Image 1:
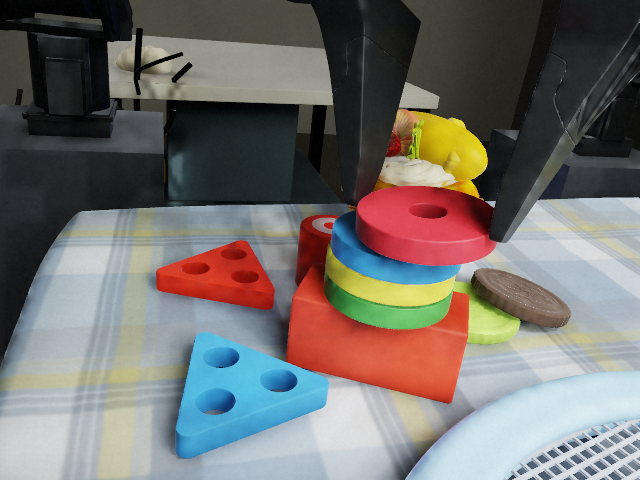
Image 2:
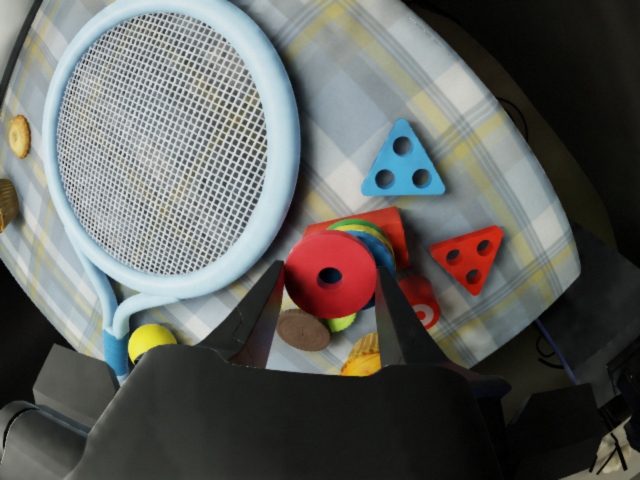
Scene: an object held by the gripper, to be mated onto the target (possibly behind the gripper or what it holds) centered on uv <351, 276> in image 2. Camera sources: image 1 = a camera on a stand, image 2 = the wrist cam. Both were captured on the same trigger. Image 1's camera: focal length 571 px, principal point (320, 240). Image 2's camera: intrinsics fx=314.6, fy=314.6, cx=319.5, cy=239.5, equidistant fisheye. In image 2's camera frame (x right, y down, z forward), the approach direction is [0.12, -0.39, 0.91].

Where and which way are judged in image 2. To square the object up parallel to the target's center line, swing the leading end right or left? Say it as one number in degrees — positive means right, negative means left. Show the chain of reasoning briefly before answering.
Leading end at (330, 272)
10 mm back along its center line: (329, 281)
If it were straight, that would be at (328, 283)
The difference has a component of 1.1 px right
At about 2.19 px/mm, that's 1.1 / 2.19 = 0.5 mm
Its back end leans asin(0.5 / 10) = 3° that way, so its leading end points left
=> 3

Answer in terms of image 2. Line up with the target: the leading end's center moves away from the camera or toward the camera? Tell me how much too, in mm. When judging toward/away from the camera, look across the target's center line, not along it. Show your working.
Image 2: leading end at (330, 272), target at (351, 276)
Image 1: leading end at (425, 233), target at (398, 232)
Let g be the gap along the axis, d the offset away from image 2's camera, and s the offset to the right in image 2
s ≈ -10.3 mm
In image 2 it looks -1.2 mm out along the axis: 0.5 g + 0.86 d + 0.06 s = -1.2
In image 1 it looks 1.1 mm out along the axis: 0.93 g + 0.34 d + 0.15 s = 1.1
Solving: g = 3.9 mm, d = -3.0 mm
=> away, 3.0 mm

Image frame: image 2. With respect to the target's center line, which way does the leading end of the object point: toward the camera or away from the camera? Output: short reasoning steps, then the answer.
If it were straight, the object would be seen about 30° from end-on
It's seen about 25° from end-on
Its back end leans 30 - 25 = 5° toward the camera, so its leading end points away from the camera
=> away
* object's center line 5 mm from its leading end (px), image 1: (426, 218)
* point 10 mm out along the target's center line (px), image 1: (403, 204)
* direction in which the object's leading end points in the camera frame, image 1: [-0.02, 0.90, 0.44]
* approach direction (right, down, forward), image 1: [-0.11, 0.91, 0.41]
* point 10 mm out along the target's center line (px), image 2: (350, 287)
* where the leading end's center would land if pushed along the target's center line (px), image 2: (331, 268)
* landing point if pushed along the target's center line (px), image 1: (422, 244)

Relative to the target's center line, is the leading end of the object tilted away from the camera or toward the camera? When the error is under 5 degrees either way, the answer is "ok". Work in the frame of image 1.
ok

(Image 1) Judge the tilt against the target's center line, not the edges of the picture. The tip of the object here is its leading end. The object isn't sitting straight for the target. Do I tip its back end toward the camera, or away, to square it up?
Away
